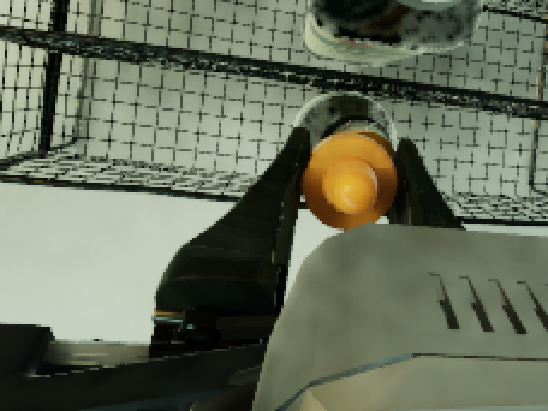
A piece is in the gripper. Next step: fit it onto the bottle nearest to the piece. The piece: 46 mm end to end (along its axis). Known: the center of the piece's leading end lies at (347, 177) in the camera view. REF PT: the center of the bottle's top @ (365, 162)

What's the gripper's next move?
Tilt the piece's tail end 3° right and 4° down in the image, pivoting on its leading end. Shift the piece 9.9 mm right and 1.4 mm up in the image. Then slide it straight on.
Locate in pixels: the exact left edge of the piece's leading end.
(301, 179)
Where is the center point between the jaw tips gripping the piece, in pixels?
(350, 153)
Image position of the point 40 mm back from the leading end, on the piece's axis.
(355, 192)
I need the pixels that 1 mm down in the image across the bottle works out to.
2.5
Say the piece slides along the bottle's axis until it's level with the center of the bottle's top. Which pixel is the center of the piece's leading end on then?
(340, 166)
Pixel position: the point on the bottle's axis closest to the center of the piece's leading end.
(375, 172)
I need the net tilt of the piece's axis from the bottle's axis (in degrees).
5°
